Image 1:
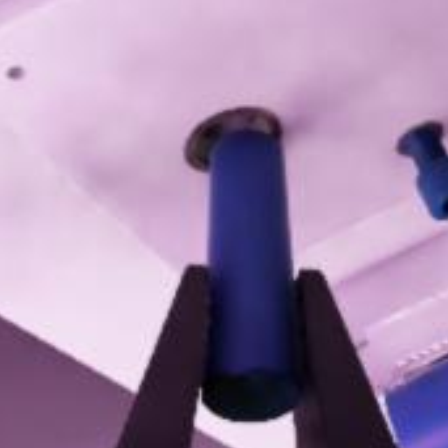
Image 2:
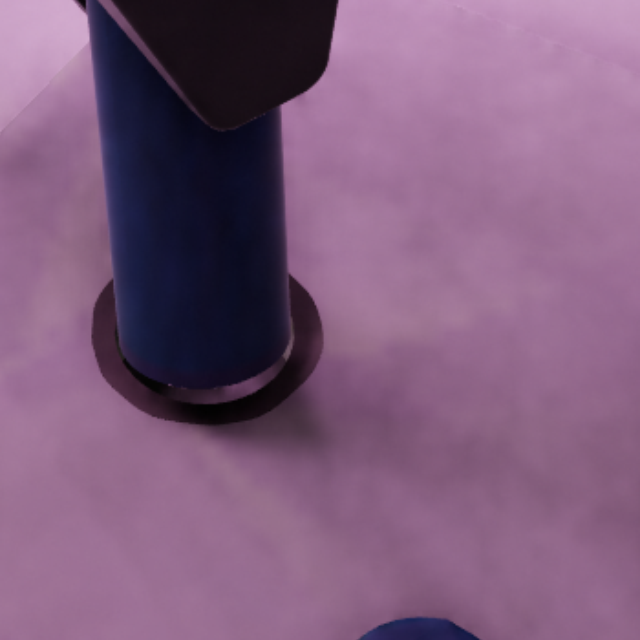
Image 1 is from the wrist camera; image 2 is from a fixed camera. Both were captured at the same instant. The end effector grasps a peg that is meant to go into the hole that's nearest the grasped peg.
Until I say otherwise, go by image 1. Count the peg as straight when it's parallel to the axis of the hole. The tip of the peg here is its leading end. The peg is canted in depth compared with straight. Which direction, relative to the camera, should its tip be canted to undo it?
Toward the camera
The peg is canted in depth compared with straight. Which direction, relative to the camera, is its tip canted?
Away from the camera
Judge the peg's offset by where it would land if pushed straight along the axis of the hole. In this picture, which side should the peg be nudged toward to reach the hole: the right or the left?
It should be nudged toward the left.
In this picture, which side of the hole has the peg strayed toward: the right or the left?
It has strayed toward the right.
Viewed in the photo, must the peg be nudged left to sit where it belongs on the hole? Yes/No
Yes
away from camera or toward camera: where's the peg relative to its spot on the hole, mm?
away from camera, 2 mm
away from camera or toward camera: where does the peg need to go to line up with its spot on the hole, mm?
toward camera, 2 mm
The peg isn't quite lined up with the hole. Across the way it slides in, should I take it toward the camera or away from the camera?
toward
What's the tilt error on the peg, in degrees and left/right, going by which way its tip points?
12° right
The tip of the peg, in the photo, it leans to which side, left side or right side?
right
